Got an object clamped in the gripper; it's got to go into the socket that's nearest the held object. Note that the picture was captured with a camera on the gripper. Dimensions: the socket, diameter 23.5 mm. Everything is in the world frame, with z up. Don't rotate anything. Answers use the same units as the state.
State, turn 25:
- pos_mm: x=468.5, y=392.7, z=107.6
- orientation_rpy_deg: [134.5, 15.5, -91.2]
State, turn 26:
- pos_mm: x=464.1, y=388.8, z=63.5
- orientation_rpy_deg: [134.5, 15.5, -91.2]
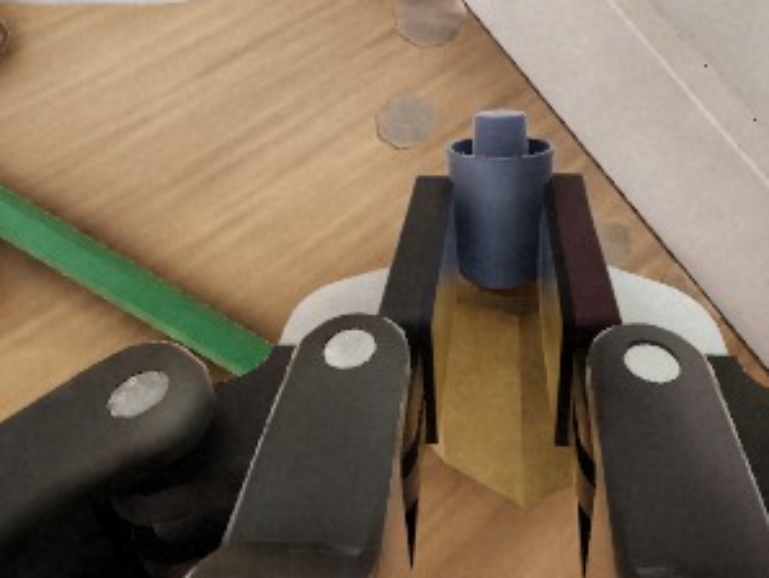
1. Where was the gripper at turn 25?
x=468.5, y=392.7, z=107.6
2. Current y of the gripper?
388.8 mm
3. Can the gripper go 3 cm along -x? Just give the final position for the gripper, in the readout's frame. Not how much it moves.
x=434.1, y=388.8, z=63.5
